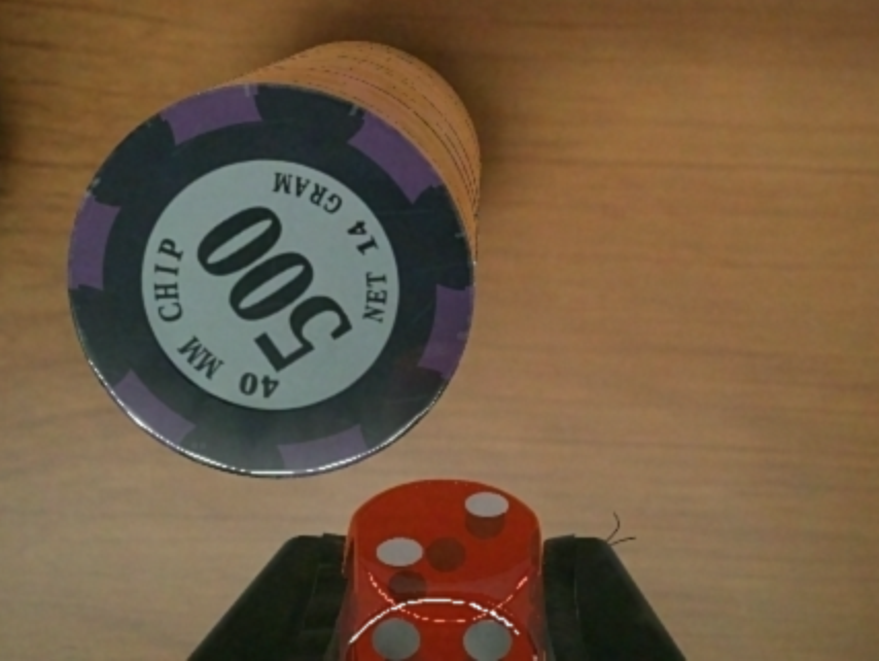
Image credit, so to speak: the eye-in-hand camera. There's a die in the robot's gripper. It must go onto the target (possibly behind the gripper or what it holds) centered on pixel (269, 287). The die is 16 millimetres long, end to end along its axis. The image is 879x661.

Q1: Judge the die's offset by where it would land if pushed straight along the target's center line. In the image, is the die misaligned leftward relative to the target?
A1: No
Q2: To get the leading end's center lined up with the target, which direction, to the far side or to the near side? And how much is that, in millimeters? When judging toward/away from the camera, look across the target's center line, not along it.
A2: 16 mm to the near side
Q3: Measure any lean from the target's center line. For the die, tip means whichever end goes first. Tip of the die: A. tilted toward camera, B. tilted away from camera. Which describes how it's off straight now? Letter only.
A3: A
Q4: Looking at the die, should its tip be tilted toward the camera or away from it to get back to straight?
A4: away
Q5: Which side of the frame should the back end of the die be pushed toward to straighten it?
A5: Left
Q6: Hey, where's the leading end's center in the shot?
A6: [446, 554]
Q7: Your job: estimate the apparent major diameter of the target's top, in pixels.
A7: 412
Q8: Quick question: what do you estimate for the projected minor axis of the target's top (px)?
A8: 391
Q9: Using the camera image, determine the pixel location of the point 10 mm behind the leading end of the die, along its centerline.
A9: [443, 628]
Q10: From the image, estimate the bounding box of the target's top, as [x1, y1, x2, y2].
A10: [66, 82, 474, 480]
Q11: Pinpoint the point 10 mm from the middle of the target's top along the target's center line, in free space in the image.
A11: [248, 318]
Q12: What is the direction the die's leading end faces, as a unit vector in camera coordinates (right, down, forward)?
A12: [0.01, -0.26, 0.97]
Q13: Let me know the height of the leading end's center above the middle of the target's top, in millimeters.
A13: 12
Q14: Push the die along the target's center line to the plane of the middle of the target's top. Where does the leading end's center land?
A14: [449, 495]
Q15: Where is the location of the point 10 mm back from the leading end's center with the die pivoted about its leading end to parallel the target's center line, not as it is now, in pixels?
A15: [442, 617]
